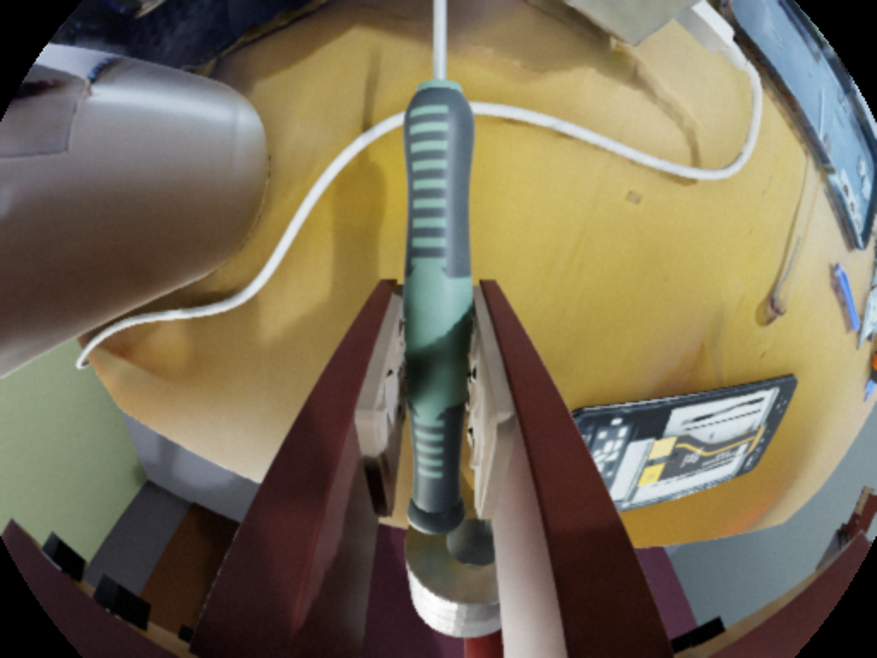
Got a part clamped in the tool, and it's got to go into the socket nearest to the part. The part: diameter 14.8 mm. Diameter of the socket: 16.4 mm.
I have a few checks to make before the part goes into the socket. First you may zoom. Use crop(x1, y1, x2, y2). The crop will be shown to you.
crop(250, 310, 560, 620)
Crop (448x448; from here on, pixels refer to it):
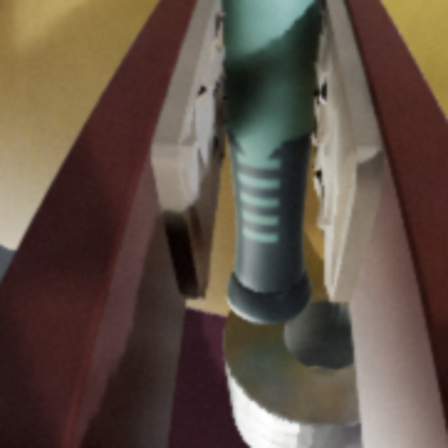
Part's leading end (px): [269, 301]
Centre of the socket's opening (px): [327, 334]
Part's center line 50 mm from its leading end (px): [271, 27]
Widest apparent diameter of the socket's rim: 86 px
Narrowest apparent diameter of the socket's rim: 70 px
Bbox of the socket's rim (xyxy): [284, 300, 370, 370]
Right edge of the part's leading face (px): [307, 304]
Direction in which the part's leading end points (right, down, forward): [-0.01, 0.97, 0.24]
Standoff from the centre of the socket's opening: 9 mm
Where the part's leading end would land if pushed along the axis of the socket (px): [269, 327]
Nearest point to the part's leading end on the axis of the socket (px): [331, 308]

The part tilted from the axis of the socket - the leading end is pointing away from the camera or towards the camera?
Towards

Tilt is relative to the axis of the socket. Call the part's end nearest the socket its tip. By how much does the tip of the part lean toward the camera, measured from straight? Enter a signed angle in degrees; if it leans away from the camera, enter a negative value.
9.1°
